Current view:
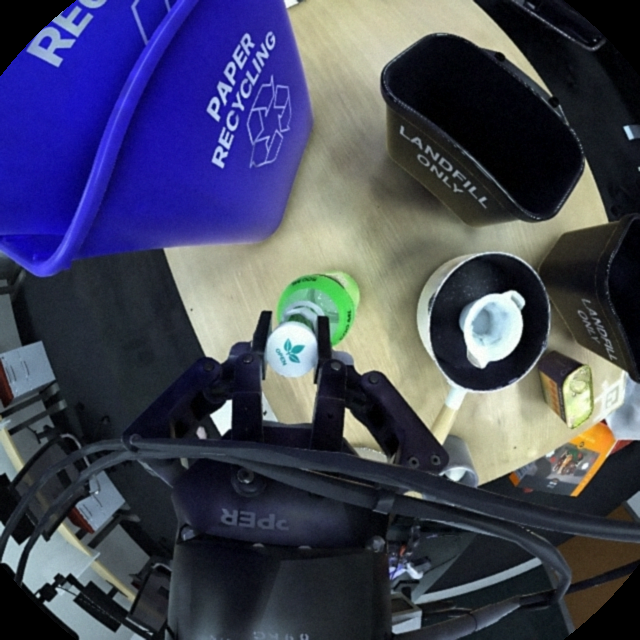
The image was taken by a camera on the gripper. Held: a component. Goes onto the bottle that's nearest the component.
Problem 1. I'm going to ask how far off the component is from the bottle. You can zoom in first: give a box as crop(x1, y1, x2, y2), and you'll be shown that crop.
crop(230, 290, 340, 400)
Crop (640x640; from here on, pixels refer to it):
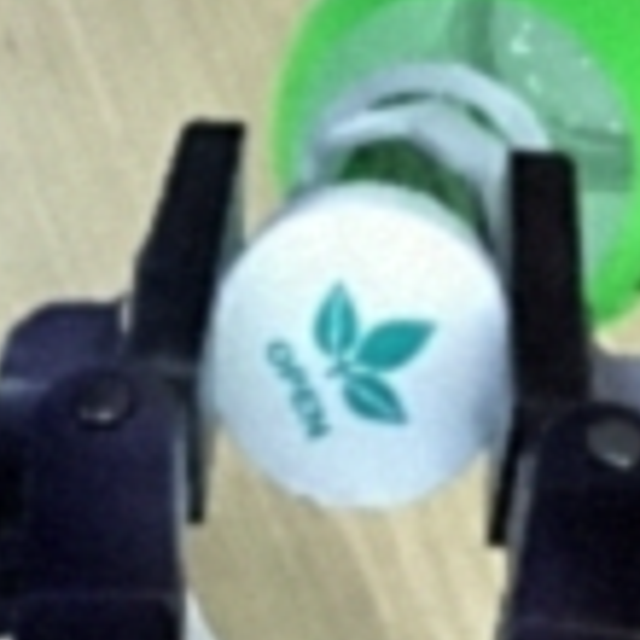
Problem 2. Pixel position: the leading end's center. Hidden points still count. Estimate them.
(364, 322)
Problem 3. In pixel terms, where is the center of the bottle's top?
(386, 230)
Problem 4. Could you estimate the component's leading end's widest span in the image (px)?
279 px
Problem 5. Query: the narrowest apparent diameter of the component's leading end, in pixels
273 px
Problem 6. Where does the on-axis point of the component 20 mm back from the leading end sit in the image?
(361, 358)
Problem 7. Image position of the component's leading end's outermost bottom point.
(368, 458)
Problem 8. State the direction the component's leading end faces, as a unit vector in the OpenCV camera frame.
[-0.08, -0.08, 0.99]
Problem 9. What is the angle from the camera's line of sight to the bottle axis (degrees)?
20°
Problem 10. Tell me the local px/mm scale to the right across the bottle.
8.9
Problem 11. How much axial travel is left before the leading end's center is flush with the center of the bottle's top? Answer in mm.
8.3 mm
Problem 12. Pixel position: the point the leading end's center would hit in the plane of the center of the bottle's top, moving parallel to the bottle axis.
(384, 301)
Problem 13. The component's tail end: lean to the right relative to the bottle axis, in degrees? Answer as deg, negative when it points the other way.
15
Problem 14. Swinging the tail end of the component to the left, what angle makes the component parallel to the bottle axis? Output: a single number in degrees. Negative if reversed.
15
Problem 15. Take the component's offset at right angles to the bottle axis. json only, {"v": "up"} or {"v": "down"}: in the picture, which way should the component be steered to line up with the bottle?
{"v": "up"}
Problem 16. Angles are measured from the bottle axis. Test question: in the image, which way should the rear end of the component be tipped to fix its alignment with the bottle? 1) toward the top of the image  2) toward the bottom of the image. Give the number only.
2
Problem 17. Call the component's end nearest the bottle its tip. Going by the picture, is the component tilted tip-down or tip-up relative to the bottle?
tip-down
